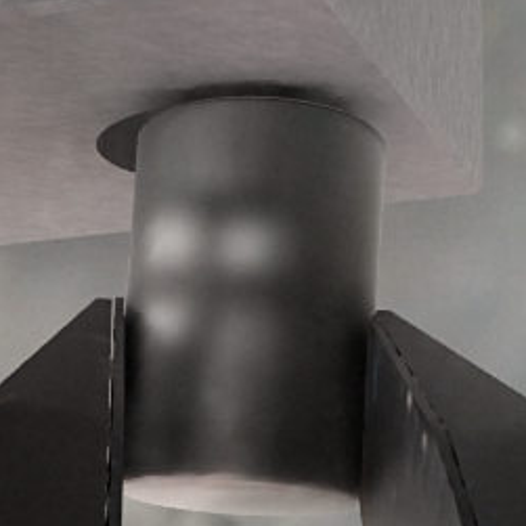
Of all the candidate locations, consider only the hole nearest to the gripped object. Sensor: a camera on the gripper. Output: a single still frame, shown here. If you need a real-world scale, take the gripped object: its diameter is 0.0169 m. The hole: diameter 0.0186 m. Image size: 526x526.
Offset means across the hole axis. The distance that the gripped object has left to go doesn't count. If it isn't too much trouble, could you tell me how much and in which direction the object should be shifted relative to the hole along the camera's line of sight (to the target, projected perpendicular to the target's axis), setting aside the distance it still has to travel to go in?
5.6 mm away from the camera
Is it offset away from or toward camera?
Toward
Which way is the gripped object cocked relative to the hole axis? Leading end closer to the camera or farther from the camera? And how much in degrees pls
1 degree farther
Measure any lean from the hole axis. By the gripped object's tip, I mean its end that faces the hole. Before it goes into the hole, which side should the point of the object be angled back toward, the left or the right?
It should be angled back toward the left.
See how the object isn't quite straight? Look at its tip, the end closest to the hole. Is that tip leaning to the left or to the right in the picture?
Right
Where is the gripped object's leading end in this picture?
(262, 136)
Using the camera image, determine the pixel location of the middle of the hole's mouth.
(225, 145)
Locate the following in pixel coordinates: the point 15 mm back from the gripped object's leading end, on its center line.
(247, 351)
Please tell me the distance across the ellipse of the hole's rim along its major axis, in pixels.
261
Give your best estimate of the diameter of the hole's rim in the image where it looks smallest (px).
81
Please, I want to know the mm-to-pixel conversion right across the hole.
14.0
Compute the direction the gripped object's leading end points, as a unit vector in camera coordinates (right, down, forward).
[0.08, -0.99, 0.08]
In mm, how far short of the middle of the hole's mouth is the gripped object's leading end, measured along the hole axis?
1.2 mm
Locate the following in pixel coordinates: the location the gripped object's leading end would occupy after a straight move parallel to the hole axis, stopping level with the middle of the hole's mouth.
(262, 119)
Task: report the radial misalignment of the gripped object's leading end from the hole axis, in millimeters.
6.1
